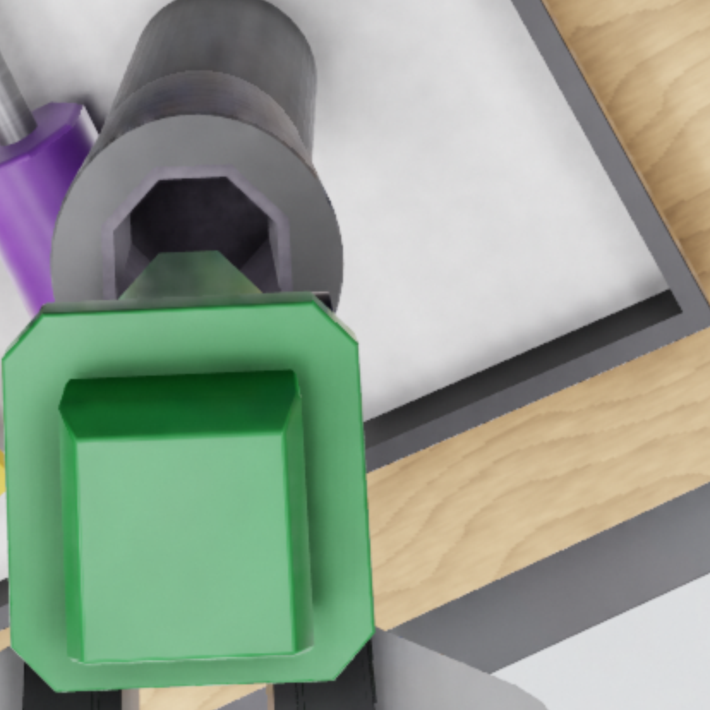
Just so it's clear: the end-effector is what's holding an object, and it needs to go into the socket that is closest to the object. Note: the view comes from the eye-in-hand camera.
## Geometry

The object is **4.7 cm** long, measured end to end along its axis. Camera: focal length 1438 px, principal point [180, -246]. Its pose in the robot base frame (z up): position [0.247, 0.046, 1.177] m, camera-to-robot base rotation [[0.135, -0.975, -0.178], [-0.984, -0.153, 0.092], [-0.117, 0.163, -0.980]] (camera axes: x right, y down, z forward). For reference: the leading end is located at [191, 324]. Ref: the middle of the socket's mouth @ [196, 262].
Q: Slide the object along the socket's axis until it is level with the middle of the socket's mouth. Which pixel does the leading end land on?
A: [193, 296]
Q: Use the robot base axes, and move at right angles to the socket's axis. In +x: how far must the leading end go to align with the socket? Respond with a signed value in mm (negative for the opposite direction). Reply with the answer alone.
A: 3
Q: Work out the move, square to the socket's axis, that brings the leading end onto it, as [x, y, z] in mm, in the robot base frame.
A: [3.1, 0.2, -1.0]
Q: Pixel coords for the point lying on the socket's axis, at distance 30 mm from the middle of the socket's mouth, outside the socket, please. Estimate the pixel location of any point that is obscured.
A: [193, 347]
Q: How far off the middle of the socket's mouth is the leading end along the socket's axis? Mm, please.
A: Hard to tell when looking along the axis: roughly 7 to 23 mm. A look from the side would help.
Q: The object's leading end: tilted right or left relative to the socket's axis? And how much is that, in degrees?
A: 0°
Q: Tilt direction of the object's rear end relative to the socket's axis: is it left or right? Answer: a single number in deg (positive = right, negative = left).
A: 0
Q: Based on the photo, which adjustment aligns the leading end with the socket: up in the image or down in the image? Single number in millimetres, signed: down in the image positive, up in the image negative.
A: -3
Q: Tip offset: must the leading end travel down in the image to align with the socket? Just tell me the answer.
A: no
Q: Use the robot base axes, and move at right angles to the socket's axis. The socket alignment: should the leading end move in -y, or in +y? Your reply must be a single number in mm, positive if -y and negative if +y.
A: 0
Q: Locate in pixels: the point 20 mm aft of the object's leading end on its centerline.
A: [189, 397]
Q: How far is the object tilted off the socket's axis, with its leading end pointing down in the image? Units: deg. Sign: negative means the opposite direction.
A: -1
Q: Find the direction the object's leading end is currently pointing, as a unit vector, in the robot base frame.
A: [-0.28, 0.06, -0.96]
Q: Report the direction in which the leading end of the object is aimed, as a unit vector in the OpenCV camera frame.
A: [0.02, 0.11, 0.99]
